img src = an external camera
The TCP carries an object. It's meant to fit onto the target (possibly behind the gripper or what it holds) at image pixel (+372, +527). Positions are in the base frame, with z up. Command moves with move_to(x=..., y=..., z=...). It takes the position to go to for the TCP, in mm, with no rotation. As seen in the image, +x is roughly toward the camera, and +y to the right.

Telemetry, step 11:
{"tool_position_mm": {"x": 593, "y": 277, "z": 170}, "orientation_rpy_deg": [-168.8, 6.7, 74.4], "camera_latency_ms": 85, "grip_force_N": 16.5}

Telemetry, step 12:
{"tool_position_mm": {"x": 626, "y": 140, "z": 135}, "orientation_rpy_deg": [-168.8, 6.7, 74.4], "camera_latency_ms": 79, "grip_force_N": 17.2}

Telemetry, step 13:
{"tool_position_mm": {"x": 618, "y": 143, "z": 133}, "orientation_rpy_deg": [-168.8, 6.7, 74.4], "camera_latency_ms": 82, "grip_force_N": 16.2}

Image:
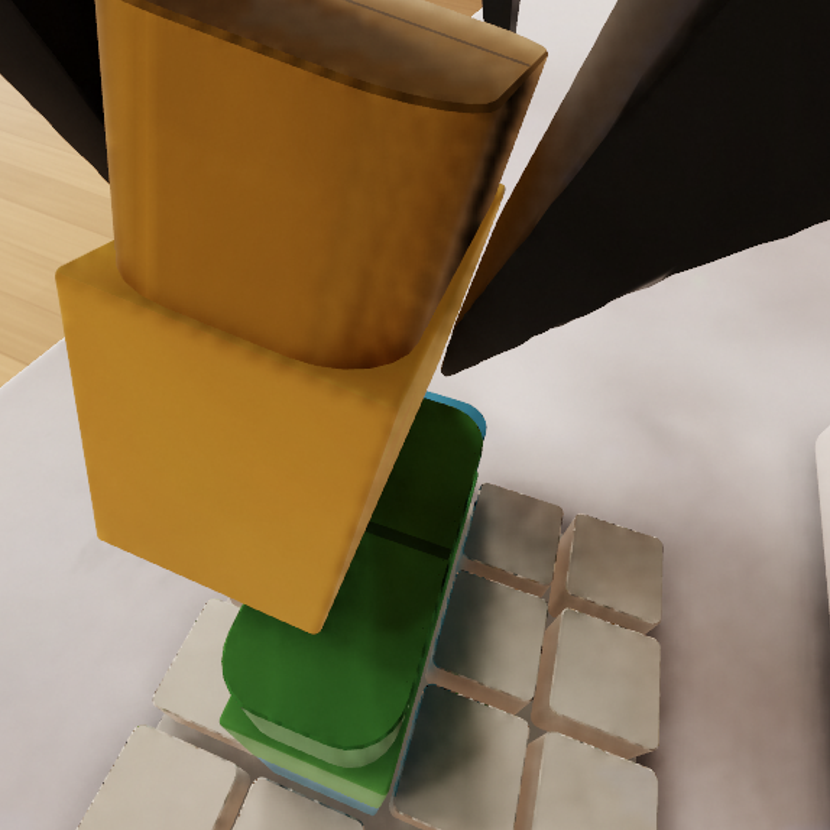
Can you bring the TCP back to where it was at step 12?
move_to(x=626, y=140, z=135)

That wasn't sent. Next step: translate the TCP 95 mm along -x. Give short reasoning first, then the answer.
Now at {"x": 618, "y": 143, "z": 133}
Move by {"x": -95, "y": 0, "z": 0}
x: 618 - 95 = 523
y: 143 + 0 = 143
z: 133 + 0 = 133
Answer: move_to(x=523, y=143, z=133)

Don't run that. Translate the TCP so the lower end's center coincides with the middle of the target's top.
move_to(x=630, y=154, z=122)
